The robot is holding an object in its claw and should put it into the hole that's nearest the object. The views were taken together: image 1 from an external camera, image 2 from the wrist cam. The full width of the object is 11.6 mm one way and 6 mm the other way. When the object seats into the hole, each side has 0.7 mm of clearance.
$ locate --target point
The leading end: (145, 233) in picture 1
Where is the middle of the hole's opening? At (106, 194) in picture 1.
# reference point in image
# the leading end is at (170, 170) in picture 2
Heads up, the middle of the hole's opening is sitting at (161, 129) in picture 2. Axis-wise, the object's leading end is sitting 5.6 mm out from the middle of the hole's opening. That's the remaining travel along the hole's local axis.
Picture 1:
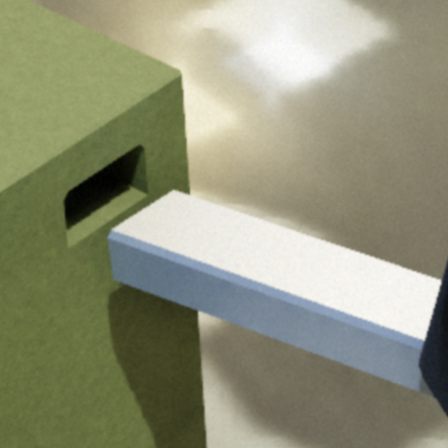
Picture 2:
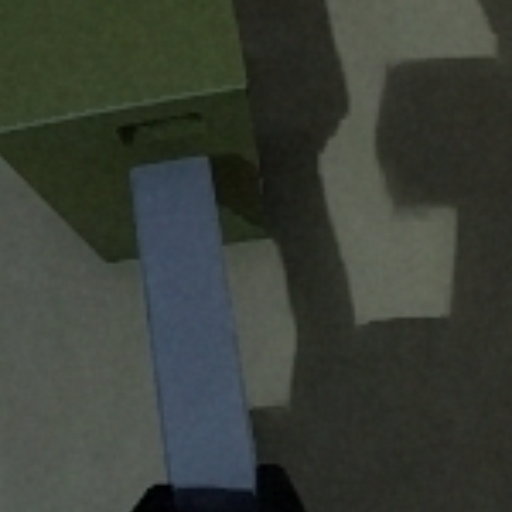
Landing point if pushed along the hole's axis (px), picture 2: (166, 136)
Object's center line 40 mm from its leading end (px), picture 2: (208, 441)
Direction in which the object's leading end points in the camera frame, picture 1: [-0.70, -0.27, 0.66]
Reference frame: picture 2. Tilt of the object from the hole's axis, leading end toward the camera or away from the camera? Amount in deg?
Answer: Away, 6.7 degrees
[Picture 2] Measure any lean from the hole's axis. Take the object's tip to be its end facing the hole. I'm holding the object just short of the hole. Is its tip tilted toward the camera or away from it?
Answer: Away from the camera.
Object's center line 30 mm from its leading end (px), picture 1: (356, 307)
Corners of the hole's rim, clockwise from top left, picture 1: (63, 194), (144, 141), (148, 195), (68, 248)
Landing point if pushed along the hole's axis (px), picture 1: (109, 214)
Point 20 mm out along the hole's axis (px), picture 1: (240, 261)
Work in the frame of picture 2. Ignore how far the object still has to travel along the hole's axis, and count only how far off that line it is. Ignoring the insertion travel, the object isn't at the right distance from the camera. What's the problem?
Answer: It's too far from the camera.
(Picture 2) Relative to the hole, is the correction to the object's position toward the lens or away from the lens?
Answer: Toward the lens
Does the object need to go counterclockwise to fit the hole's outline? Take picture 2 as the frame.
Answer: Yes
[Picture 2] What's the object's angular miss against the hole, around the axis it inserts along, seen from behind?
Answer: 2.7 degrees clockwise
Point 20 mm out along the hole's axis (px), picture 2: (178, 260)
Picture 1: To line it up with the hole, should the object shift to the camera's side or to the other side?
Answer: the camera's side
